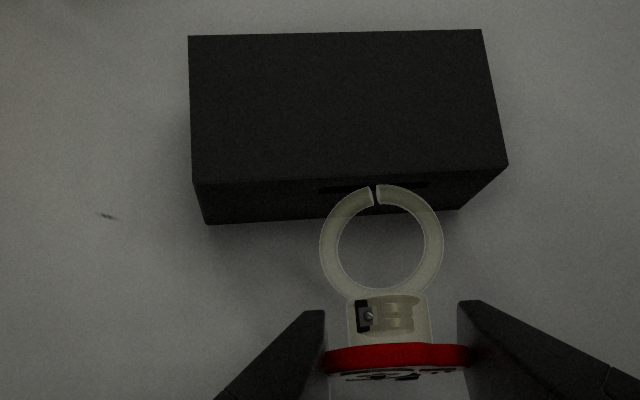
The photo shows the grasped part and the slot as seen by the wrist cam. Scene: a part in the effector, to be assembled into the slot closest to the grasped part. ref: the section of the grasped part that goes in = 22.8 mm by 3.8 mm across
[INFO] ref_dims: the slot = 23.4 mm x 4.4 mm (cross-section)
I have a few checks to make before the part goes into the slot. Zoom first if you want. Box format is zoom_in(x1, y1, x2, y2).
zoom_in(230, 60, 570, 400)
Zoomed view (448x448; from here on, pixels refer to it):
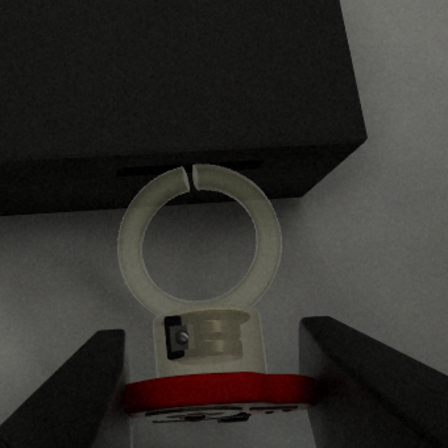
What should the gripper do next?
Tilt the part's rear end 4° away from the viewer, pivoting on its leading end. Twist it 23° clockwise, as seen from its rear end. Move the part 9.8 mm away from the viewer. Then push it straight in.
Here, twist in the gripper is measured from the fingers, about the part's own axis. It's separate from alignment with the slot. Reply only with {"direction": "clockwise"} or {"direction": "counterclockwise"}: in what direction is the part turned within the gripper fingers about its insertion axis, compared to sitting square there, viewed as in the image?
{"direction": "counterclockwise"}
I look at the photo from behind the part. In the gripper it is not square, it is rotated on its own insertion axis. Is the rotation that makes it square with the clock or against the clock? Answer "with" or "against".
with
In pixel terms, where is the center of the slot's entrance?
(190, 168)
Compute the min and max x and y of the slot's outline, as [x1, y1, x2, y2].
[115, 159, 266, 176]
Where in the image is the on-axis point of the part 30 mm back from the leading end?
(212, 380)
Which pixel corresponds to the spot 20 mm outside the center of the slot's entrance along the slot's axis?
(206, 294)
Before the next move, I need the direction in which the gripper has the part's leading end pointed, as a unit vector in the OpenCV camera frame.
[-0.07, -0.93, 0.36]
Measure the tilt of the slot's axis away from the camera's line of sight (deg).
72°
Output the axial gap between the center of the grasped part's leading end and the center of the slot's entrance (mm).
3.1 mm
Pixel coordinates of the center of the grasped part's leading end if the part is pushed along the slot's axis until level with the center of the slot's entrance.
(187, 147)
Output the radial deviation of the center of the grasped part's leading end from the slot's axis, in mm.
9.8 mm
